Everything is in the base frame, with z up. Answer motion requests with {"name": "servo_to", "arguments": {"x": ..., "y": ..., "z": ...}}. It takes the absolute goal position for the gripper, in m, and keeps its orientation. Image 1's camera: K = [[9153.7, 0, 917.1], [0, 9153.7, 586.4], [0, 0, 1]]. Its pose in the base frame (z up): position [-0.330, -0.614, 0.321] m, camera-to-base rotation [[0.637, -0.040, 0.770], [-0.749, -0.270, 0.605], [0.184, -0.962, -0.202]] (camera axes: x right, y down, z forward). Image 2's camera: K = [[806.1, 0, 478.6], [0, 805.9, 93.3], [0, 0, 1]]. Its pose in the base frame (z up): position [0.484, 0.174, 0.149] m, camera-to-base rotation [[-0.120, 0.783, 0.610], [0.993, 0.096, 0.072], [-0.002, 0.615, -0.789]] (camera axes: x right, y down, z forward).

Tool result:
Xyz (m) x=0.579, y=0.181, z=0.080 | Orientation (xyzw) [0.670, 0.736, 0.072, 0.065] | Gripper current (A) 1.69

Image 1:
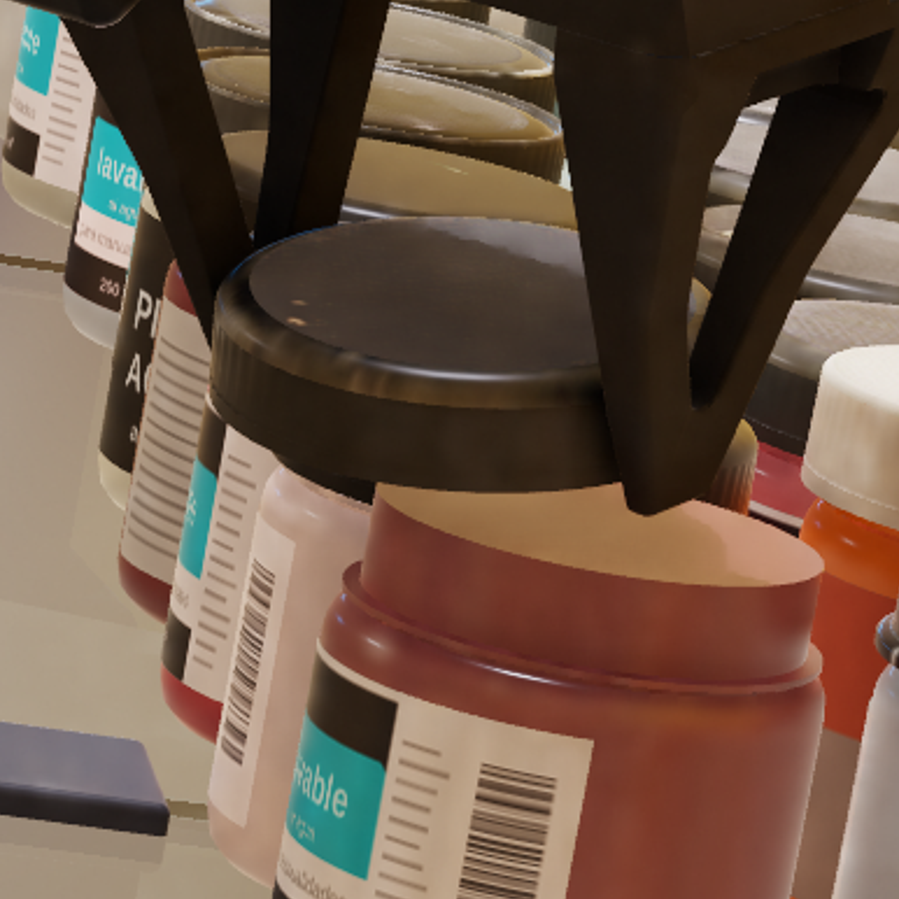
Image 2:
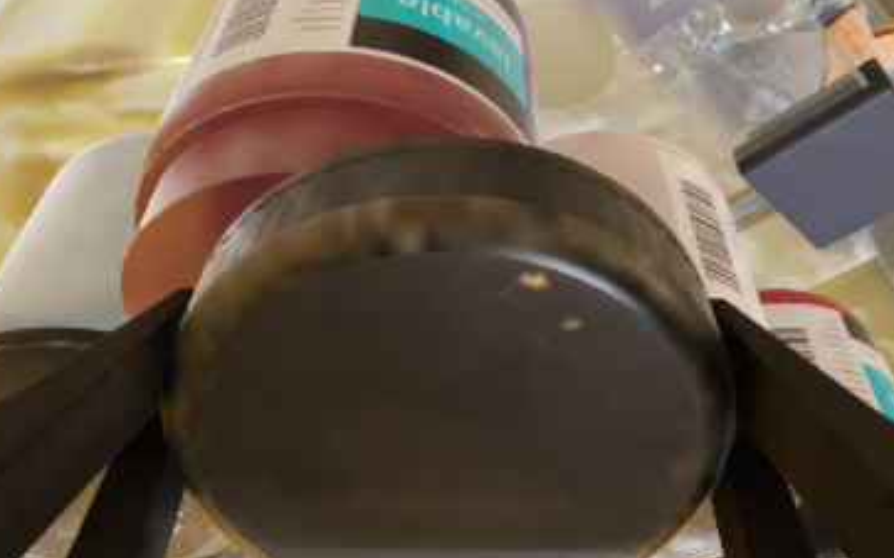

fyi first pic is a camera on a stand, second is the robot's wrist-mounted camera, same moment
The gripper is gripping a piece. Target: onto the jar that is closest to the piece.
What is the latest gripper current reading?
1.69 A
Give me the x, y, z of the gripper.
x=0.579, y=0.181, z=0.080
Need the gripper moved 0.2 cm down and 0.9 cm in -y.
{"name": "servo_to", "arguments": {"x": 0.579, "y": 0.172, "z": 0.078}}
